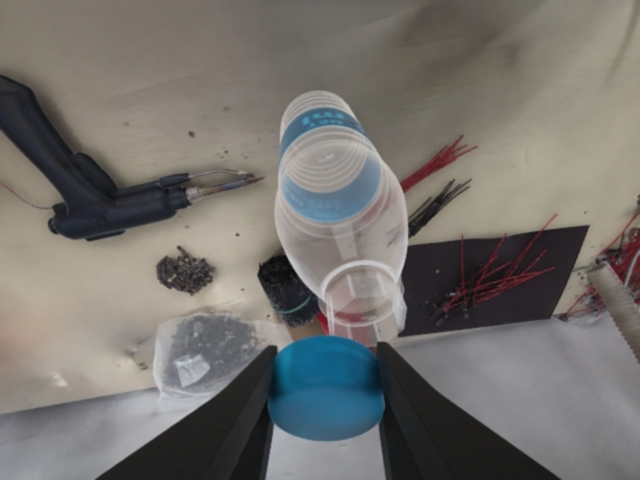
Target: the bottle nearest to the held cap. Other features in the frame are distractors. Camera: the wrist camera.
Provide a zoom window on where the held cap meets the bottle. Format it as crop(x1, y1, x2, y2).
crop(190, 180, 490, 480)
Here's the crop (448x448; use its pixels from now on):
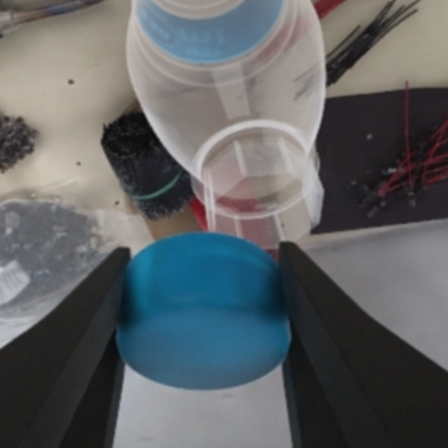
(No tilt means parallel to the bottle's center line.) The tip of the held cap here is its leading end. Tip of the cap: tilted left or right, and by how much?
Right by 5.3°
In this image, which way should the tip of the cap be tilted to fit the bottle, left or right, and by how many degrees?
Left, 5.3 degrees
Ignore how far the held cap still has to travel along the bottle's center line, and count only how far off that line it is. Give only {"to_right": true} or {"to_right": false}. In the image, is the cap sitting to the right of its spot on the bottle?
{"to_right": false}
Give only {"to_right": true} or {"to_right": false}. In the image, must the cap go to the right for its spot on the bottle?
{"to_right": true}
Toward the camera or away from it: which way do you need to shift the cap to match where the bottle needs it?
Toward
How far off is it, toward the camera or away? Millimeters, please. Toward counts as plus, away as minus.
-3.2 mm
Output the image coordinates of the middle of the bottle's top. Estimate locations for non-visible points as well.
[265, 212]
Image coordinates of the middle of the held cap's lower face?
[202, 283]
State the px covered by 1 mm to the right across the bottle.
4.5
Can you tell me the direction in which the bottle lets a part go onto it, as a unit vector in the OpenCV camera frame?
[-0.08, -0.56, 0.83]
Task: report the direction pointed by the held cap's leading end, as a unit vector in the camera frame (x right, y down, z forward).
[0.01, -0.58, 0.82]
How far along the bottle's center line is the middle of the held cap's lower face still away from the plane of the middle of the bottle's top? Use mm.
12.7 mm
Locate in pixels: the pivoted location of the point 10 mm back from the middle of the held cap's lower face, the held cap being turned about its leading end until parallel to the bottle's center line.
[207, 329]
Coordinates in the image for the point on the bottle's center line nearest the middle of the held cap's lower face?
[277, 260]
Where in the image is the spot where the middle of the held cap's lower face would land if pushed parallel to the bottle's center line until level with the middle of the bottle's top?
[197, 234]
